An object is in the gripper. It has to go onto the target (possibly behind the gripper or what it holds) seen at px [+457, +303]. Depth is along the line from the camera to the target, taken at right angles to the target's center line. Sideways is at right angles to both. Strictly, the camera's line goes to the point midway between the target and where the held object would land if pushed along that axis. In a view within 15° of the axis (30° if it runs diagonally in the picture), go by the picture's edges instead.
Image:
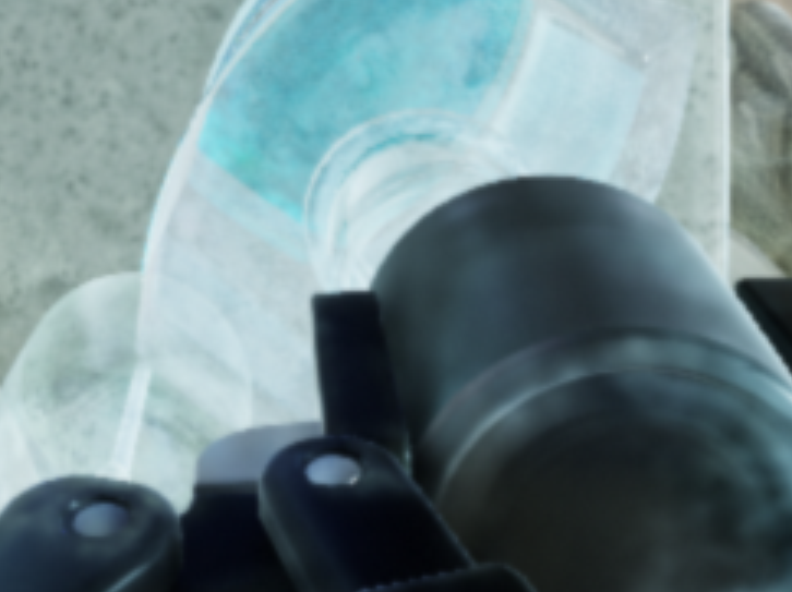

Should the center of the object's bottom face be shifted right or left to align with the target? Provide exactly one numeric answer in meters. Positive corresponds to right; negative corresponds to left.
-0.0077
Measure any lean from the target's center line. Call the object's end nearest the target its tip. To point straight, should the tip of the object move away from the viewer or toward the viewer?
away
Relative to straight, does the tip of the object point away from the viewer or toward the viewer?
toward
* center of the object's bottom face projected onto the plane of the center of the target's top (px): [489, 244]
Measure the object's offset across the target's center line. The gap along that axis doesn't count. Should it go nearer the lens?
No
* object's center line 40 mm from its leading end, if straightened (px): [625, 497]
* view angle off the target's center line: 19.0 deg
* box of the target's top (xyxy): [338, 187, 576, 418]
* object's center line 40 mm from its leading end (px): [628, 538]
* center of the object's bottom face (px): [543, 344]
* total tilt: 5.6 deg
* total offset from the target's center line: 0.0099 m
